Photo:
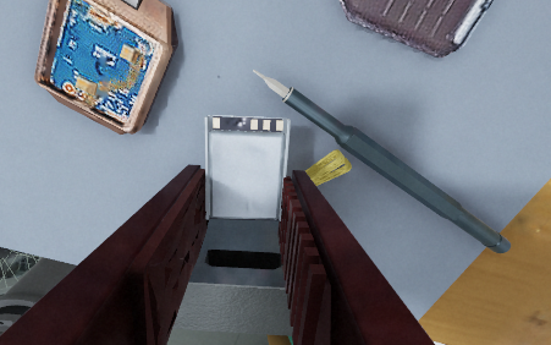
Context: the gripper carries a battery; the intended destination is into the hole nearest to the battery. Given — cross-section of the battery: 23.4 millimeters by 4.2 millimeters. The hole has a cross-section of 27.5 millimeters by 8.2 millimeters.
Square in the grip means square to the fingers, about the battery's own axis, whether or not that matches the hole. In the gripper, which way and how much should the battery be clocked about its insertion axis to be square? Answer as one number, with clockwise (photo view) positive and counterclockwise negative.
2.5°
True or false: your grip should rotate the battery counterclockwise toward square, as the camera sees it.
False
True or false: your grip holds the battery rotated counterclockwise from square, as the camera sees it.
True
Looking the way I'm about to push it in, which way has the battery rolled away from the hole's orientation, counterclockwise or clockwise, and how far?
Counterclockwise, 3.2°.
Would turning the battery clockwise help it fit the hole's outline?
Yes.
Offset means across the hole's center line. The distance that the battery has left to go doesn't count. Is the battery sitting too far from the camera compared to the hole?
No
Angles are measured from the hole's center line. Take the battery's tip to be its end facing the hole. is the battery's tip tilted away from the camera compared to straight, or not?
no
